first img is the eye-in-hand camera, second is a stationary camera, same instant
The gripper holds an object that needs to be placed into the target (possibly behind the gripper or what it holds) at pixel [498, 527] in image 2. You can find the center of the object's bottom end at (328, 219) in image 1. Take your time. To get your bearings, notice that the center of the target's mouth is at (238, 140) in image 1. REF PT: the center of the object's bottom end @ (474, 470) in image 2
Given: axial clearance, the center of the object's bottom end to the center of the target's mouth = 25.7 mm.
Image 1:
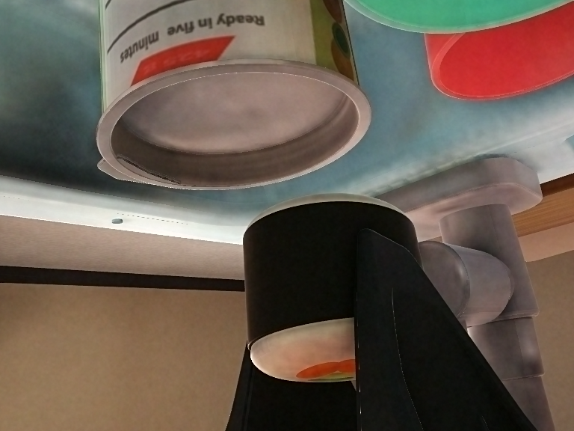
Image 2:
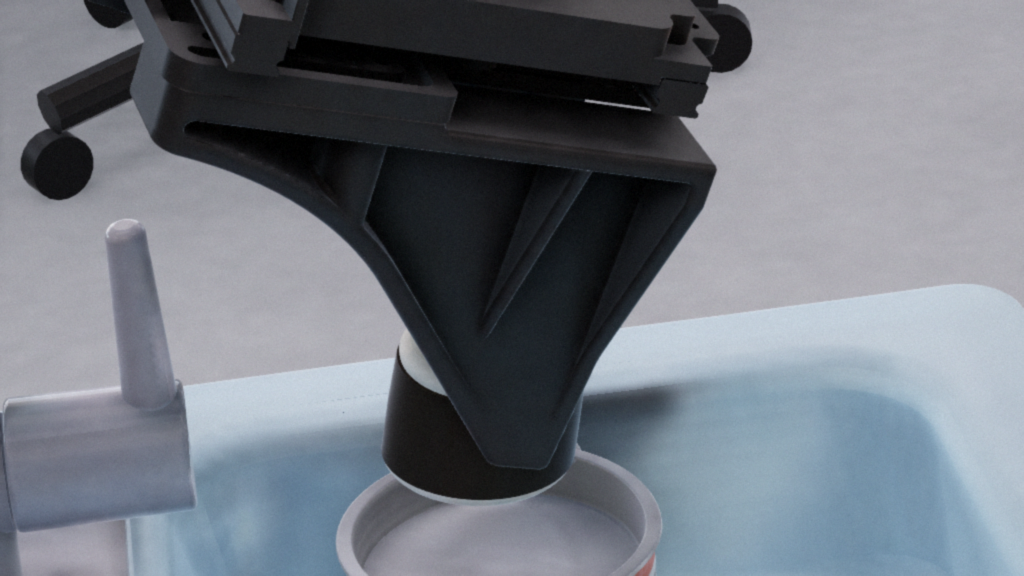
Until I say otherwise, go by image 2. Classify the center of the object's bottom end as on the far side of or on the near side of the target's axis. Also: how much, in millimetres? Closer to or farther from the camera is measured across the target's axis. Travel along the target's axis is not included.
near side, 19.5 mm

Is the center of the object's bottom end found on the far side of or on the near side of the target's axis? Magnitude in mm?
near side, 19.5 mm

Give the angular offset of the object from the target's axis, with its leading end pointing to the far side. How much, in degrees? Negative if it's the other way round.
4

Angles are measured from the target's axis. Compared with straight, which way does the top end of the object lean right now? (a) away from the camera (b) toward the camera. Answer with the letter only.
b
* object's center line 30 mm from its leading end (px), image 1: (347, 357)
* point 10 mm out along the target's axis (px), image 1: (242, 178)
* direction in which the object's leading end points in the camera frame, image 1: [-0.09, -0.88, 0.46]
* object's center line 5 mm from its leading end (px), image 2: (477, 449)
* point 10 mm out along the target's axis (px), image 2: (494, 485)
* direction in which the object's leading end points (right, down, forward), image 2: [-0.11, 0.85, 0.52]
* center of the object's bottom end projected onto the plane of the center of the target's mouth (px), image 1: (310, 115)

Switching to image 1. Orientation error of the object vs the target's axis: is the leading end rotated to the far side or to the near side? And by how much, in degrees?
far side, 11°

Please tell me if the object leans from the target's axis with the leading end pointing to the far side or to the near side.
far side
